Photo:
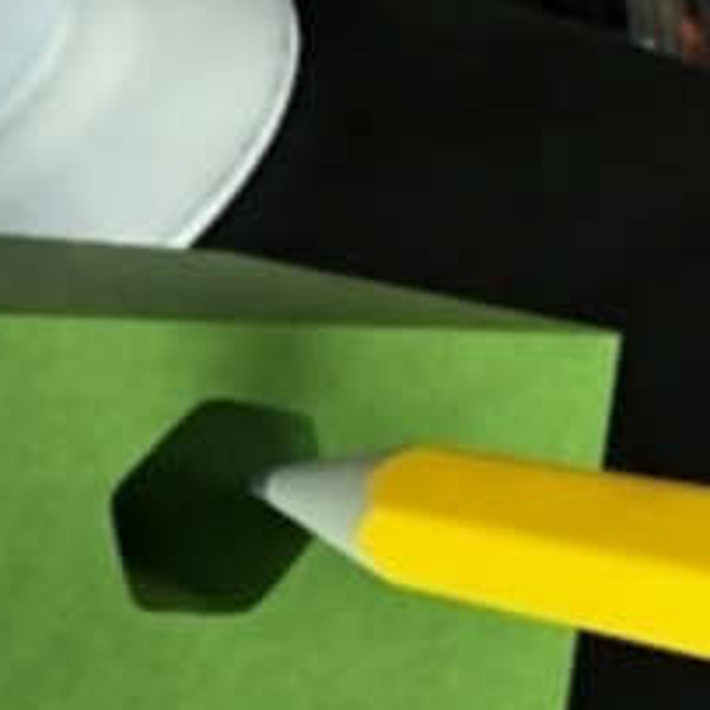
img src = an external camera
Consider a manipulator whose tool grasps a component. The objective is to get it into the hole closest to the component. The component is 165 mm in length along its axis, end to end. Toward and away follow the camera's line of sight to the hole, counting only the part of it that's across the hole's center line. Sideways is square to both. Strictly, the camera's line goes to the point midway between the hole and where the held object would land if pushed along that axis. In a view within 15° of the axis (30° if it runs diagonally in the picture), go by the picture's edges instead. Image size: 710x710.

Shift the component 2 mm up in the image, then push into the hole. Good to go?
Not yet. That move goes the wrong way. Tilt the component's tail end 3.9 degrees down in the image and 3.9 degrees away from the camera, pivoting on its leading end. Move the component 2 mm down in the image. Then slide it straight in.

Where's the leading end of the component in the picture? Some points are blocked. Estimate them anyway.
[261, 481]

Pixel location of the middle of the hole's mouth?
[227, 508]

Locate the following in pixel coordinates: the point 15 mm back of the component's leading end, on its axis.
[431, 514]

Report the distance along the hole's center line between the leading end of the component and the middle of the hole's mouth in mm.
4 mm

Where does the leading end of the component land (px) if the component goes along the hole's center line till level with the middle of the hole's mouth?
[219, 467]
